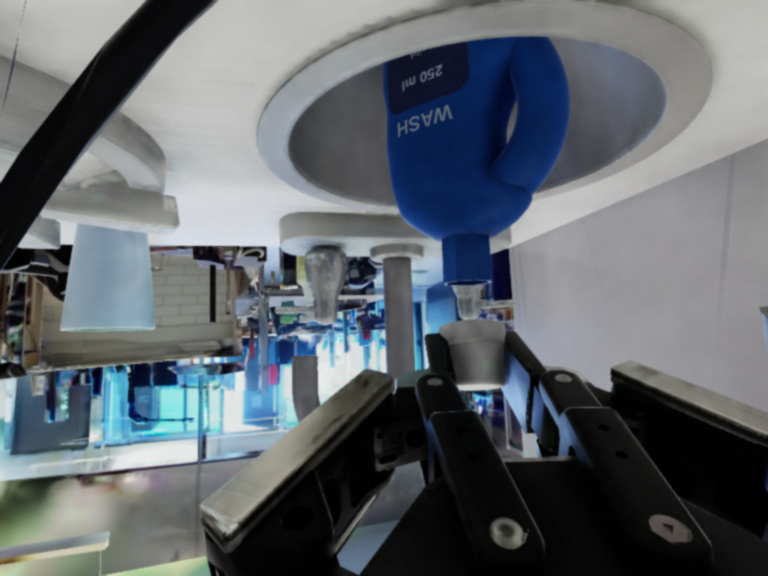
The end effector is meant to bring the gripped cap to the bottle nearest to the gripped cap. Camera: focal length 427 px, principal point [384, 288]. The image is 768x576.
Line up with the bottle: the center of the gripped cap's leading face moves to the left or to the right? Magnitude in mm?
0 mm

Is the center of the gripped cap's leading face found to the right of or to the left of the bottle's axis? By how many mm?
0 mm

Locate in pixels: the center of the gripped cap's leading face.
[471, 327]

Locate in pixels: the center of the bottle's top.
[467, 283]

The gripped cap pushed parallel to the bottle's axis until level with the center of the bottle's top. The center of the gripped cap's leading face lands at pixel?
[468, 281]

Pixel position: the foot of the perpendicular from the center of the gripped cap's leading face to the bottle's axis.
[470, 327]

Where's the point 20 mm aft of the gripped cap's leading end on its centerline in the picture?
[475, 379]

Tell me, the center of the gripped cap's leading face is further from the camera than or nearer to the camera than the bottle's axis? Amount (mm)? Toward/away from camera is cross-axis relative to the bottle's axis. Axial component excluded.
Hard to tell from this view: probably between 15 mm nearer and 0 mm. A closer look or another angle would help.

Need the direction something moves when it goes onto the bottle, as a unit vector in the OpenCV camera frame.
[-0.03, -0.99, 0.12]

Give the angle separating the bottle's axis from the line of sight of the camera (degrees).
83°

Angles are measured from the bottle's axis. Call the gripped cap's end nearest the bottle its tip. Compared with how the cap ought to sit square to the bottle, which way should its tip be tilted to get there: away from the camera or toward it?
Toward it

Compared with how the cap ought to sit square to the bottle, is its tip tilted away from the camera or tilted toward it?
Away from the camera

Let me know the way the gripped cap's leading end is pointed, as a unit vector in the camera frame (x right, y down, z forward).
[-0.01, -0.94, 0.33]

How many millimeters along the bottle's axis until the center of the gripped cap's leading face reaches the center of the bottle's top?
18 mm
